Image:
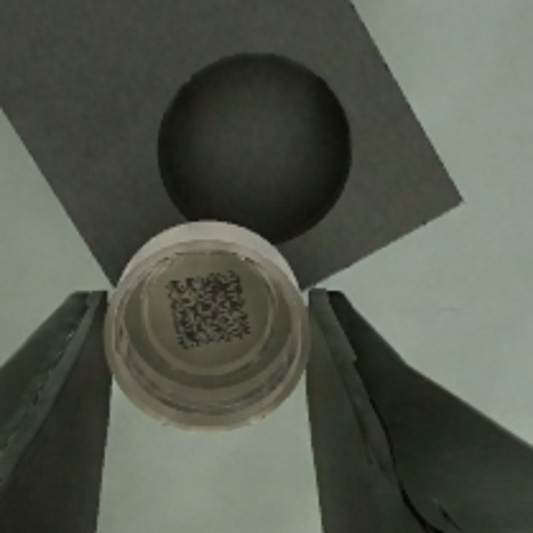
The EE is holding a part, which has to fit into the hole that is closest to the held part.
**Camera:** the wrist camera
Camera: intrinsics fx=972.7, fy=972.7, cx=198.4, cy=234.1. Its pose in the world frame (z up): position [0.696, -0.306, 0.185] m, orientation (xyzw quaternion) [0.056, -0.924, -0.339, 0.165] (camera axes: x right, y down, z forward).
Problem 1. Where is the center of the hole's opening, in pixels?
(253, 151)
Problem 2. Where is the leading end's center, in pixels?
(208, 307)
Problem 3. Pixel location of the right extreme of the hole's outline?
(352, 152)
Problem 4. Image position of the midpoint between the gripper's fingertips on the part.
(206, 288)
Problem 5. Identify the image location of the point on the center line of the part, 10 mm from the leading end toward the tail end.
(207, 329)
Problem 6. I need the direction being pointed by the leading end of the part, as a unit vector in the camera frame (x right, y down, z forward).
[0.03, -0.26, 0.96]
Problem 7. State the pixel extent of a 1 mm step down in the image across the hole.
5.8
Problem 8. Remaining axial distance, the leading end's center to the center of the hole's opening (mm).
Unclear from nearly end-on: probably 15 to 33 mm. A side view would help.
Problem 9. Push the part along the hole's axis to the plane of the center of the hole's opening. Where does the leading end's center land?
(216, 278)
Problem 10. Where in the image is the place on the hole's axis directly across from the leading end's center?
(250, 165)
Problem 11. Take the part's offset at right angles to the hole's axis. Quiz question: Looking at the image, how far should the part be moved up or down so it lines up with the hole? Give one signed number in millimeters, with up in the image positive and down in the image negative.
+22.8 mm
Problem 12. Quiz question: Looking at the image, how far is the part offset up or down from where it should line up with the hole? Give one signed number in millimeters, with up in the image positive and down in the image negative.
-22.8 mm
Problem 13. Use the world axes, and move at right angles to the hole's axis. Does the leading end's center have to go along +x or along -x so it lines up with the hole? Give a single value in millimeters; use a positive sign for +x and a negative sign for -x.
-4.5
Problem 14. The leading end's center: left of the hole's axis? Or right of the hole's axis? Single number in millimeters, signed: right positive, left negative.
-6.4
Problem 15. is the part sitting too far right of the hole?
no
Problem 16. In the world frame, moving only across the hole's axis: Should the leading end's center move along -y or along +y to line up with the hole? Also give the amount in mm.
21.4 mm -y
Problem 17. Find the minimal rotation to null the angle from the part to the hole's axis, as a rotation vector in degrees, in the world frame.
[3, 4, 0]
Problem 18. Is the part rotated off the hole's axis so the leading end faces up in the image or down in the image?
Up
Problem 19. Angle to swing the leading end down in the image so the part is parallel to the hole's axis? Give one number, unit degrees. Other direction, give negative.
4
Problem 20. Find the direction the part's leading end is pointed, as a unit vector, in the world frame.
[-0.36, 0.38, -0.85]
